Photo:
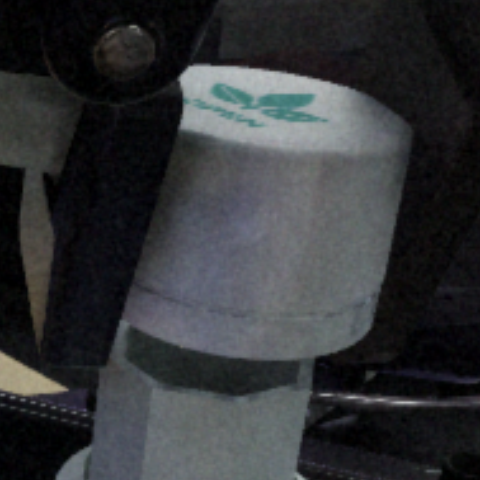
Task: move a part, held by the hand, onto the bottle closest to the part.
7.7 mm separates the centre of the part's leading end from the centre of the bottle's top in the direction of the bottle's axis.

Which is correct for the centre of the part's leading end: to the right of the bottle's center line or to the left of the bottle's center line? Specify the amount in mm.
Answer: Right, 1.7 mm
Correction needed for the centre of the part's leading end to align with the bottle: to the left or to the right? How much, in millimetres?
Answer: Left, 1.7 mm
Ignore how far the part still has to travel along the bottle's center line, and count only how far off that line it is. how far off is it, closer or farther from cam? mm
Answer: closer, 2.4 mm
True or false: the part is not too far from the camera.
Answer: True
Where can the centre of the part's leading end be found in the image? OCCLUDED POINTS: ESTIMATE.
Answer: (235, 297)
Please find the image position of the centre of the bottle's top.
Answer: (210, 352)
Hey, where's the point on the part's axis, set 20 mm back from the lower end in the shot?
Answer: (264, 111)
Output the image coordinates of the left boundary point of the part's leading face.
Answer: (96, 276)
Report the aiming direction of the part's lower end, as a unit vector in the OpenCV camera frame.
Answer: [-0.11, 0.87, 0.49]
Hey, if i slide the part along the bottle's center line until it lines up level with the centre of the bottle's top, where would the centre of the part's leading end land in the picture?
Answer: (225, 363)
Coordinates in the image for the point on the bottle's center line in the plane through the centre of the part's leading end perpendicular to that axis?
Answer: (220, 287)
